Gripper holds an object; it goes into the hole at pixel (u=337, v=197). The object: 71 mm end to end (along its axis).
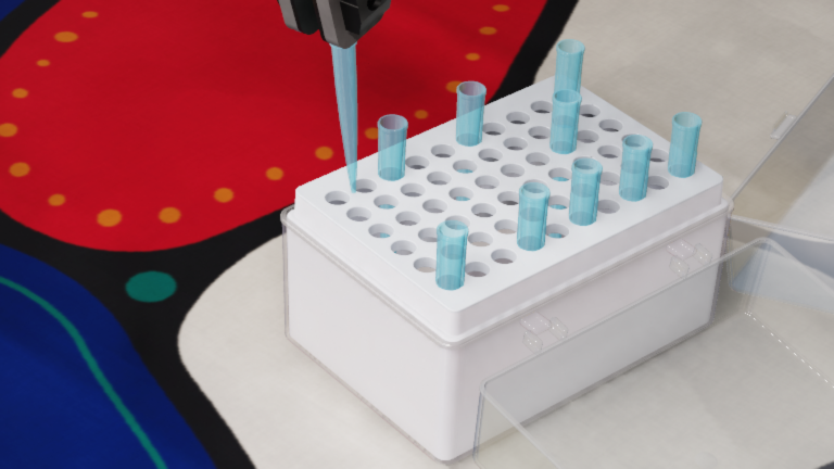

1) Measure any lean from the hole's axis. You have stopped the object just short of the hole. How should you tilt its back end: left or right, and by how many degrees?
Right, 4°
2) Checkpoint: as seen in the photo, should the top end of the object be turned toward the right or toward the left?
right
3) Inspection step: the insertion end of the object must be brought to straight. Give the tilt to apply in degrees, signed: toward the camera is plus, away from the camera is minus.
-4°
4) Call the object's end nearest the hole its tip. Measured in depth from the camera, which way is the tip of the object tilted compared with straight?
Toward the camera
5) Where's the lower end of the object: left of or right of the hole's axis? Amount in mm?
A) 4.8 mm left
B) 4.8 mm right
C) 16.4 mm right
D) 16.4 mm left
B
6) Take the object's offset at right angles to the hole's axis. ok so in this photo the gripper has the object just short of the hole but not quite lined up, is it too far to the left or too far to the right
too far to the right
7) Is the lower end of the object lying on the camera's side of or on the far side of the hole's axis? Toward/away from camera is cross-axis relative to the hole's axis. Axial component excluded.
far side
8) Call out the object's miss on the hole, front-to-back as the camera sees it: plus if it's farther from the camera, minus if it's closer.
+2.5 mm
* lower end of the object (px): (353, 192)
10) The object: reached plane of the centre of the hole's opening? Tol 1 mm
yes
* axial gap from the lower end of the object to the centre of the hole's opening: 0.3 mm
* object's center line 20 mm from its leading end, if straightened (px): (354, 138)
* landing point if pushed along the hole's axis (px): (353, 192)
